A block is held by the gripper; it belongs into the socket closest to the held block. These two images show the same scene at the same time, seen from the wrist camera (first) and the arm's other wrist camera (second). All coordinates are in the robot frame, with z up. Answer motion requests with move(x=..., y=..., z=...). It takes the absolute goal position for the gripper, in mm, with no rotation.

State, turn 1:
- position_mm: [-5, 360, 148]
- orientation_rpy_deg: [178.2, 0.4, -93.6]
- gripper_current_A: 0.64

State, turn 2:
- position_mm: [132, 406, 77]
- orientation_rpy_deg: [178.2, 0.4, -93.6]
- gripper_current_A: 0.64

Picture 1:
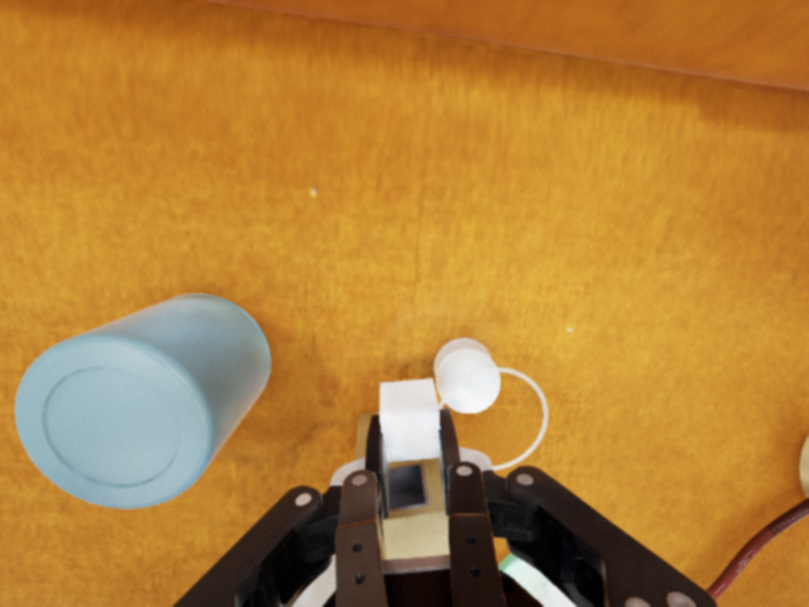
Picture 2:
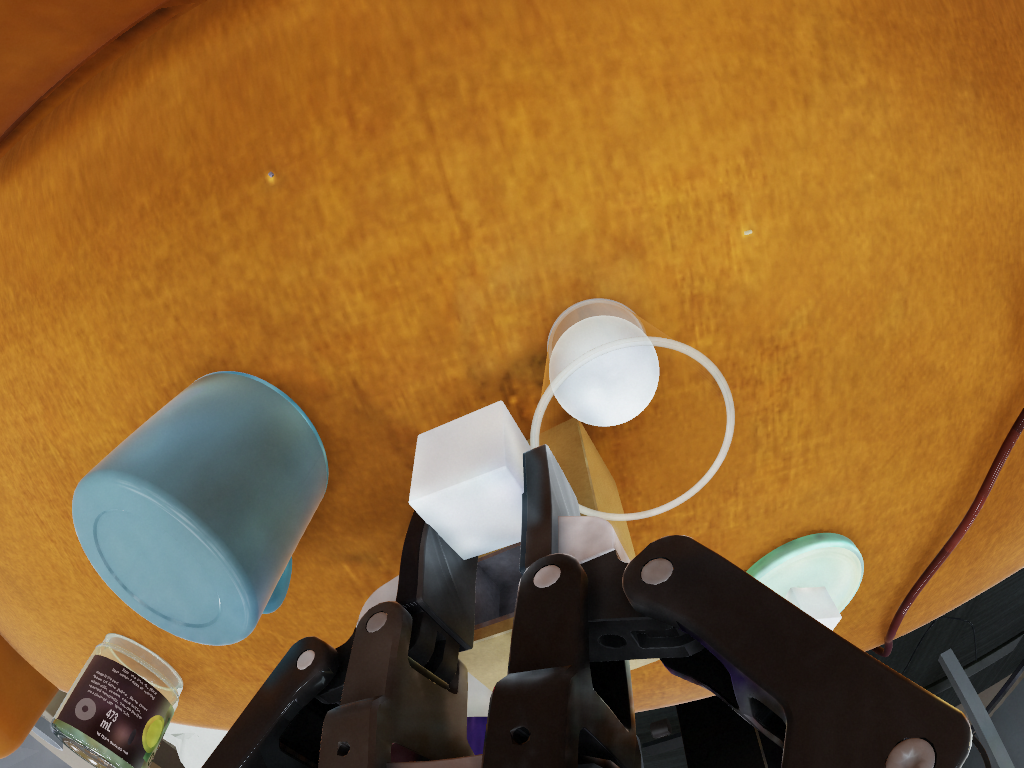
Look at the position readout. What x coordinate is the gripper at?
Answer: 132
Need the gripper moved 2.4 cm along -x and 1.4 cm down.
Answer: move(x=108, y=406, z=63)
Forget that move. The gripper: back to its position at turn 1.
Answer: move(x=-5, y=360, z=148)
